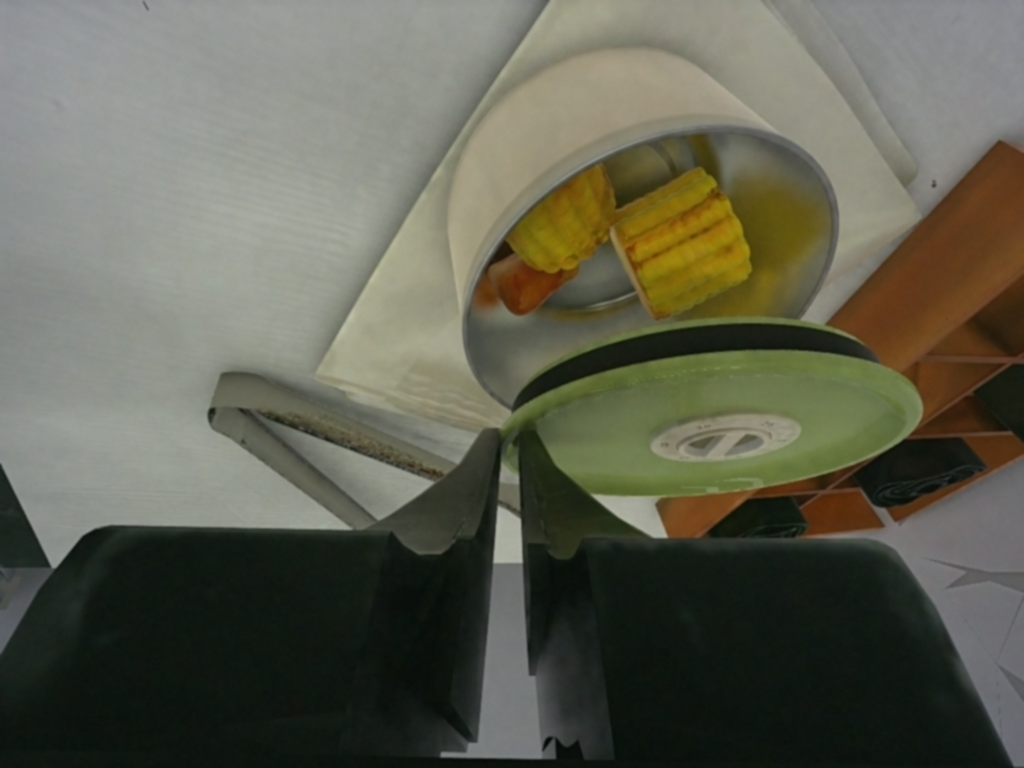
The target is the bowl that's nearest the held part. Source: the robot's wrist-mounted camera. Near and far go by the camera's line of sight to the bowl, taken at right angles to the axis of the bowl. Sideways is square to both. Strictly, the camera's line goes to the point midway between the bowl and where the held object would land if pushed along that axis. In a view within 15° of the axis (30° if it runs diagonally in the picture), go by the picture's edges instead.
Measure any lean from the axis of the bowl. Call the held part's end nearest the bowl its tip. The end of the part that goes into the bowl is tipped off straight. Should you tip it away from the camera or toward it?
away

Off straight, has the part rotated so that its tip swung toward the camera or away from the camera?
Toward the camera

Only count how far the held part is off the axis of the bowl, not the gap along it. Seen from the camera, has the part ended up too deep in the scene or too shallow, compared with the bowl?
Too deep

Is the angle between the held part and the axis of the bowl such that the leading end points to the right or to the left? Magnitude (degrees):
right, 16 degrees

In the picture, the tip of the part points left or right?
right

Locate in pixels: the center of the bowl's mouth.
[645, 318]

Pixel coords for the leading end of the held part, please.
[677, 408]

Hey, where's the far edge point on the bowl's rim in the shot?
[684, 399]

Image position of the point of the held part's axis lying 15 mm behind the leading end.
[684, 452]

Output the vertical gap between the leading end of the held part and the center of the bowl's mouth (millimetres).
20.2 mm

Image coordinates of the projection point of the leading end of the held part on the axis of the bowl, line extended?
[670, 366]

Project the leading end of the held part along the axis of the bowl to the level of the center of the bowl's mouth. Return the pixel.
[654, 362]
